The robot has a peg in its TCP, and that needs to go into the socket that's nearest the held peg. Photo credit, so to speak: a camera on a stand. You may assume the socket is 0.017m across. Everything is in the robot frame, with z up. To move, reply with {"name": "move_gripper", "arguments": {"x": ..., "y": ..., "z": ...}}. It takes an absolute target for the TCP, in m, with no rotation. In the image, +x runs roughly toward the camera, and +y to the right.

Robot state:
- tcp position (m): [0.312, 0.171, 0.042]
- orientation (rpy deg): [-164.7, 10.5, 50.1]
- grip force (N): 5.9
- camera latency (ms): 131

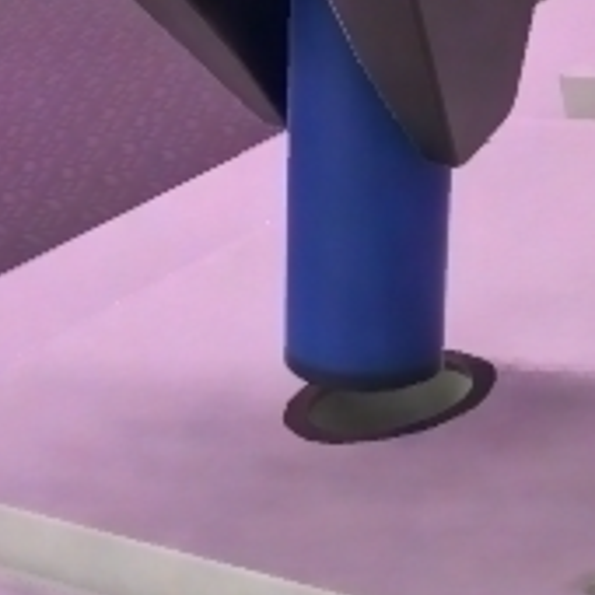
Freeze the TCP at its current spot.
{"name": "move_gripper", "arguments": {"x": 0.312, "y": 0.171, "z": 0.042}}
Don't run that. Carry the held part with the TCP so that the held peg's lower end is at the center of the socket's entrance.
{"name": "move_gripper", "arguments": {"x": 0.315, "y": 0.173, "z": 0.039}}
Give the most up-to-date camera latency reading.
131 ms
